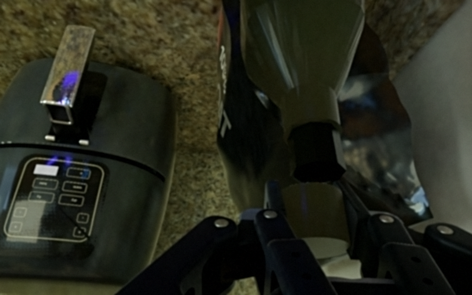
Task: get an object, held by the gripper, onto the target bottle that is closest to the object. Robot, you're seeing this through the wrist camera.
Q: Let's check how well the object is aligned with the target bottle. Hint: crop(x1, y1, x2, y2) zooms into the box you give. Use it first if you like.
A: crop(230, 130, 380, 280)
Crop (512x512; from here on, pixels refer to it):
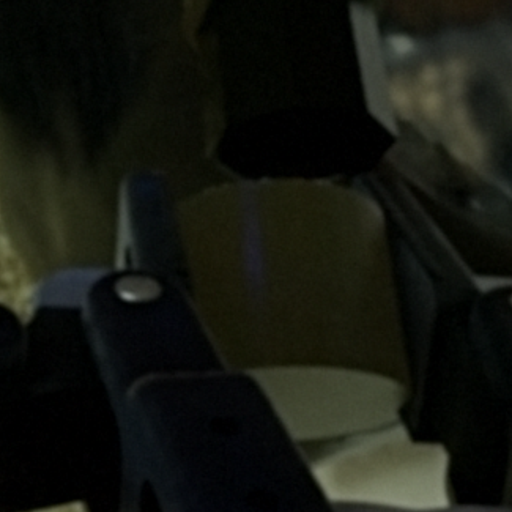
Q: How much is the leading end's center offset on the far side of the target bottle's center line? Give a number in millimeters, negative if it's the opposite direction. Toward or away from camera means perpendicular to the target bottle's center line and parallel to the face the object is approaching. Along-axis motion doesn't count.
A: 5
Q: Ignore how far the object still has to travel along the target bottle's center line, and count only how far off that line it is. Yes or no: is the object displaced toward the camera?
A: No
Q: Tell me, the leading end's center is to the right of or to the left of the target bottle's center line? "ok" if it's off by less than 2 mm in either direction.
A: Left
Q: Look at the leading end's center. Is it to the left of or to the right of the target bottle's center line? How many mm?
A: Left, 6 mm
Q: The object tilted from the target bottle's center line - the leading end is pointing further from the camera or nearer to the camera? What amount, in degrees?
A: Further, 3°
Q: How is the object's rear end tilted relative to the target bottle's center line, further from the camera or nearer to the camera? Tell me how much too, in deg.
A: Nearer, 3°
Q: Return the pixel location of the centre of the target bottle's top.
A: (301, 150)
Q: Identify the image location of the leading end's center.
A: (267, 228)
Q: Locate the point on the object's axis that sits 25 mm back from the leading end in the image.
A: (285, 403)
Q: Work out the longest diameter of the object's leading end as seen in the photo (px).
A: 227 px
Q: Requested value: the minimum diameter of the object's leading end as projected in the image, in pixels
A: 96 px
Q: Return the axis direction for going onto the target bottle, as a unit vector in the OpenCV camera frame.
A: [0.01, -0.85, 0.52]
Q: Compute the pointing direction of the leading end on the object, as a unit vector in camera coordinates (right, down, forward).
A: [0.04, -0.83, 0.56]
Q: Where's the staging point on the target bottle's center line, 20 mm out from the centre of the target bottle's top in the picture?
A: (320, 284)
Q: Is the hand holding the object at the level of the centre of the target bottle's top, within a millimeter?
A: No
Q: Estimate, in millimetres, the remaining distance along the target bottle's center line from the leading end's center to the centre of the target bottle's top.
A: 9 mm
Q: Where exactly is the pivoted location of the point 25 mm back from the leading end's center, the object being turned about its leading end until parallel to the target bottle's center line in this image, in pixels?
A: (288, 405)
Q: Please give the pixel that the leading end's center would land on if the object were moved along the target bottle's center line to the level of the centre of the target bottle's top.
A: (260, 169)
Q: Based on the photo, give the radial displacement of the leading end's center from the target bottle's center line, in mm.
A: 8 mm
